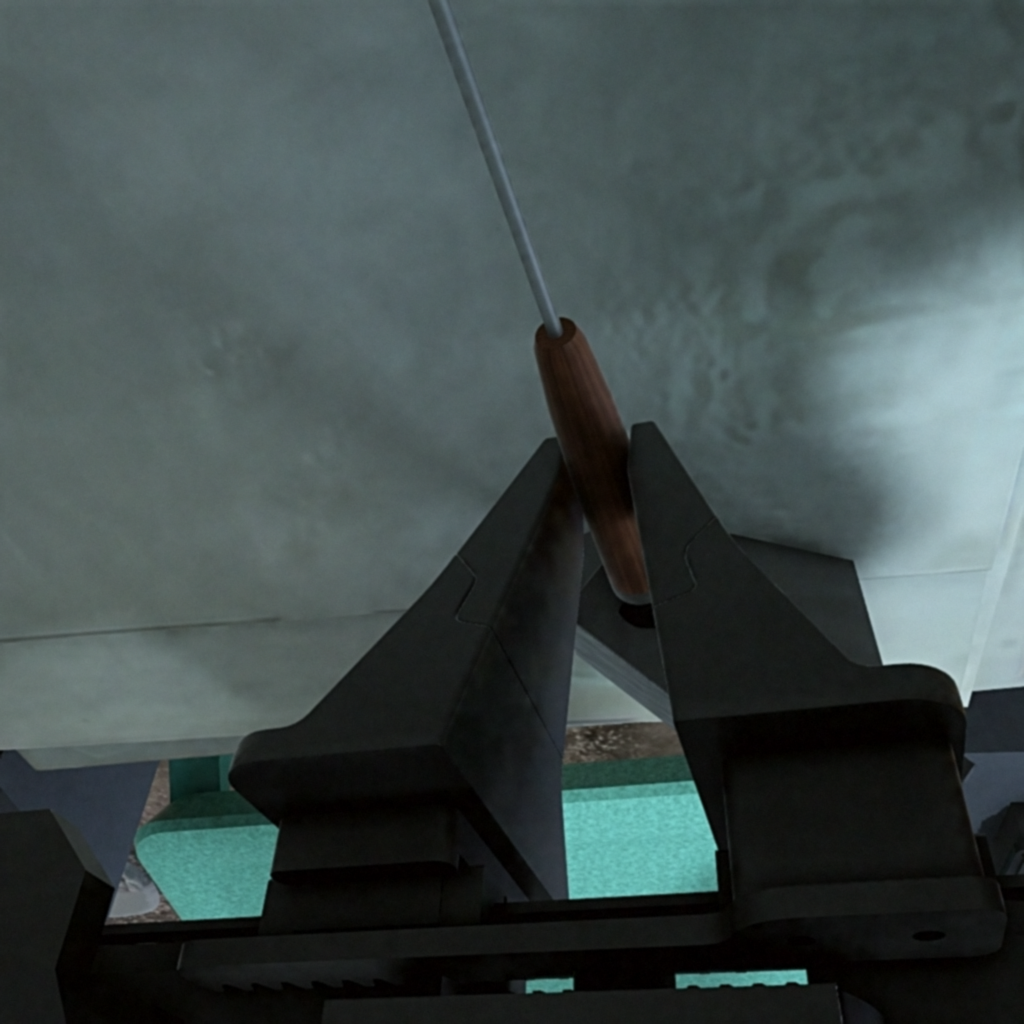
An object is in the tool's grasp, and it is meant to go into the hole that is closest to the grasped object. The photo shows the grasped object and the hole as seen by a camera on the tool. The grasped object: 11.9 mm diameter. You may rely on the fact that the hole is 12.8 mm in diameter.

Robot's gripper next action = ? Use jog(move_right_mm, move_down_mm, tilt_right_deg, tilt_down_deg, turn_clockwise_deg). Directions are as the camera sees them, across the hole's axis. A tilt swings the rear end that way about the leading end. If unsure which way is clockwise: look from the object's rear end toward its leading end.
jog(0.5, 1.5, 9, 16, 0)

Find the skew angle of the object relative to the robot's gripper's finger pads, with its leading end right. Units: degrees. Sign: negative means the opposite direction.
0
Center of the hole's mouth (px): (646, 596)
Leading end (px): (643, 582)
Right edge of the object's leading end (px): (672, 579)
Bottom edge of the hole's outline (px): (647, 628)
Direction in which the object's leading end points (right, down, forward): [0.28, 0.56, 0.78]
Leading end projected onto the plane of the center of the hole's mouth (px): (643, 589)
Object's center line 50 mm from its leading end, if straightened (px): (642, 499)
